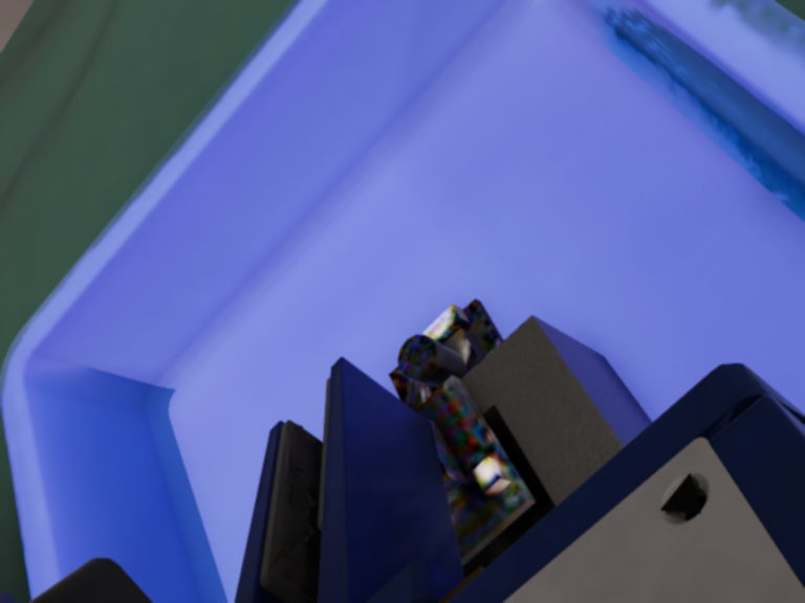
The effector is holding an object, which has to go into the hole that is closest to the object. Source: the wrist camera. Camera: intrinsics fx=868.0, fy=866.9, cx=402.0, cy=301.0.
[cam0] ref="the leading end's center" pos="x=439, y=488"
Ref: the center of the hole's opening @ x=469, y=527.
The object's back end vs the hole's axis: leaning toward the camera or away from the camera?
Away
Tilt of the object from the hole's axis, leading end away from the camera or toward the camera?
Toward
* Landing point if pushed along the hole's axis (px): x=442, y=488
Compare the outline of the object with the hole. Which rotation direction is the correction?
Clockwise
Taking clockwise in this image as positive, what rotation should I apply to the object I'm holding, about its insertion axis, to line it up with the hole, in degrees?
+2°
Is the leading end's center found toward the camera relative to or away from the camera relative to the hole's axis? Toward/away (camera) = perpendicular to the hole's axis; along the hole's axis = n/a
Away
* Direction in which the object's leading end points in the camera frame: [0.63, 0.33, 0.70]
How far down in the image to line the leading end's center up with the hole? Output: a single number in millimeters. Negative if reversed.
7.2
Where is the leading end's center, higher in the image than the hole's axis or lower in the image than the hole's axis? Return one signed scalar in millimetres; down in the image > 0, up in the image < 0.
-7.2
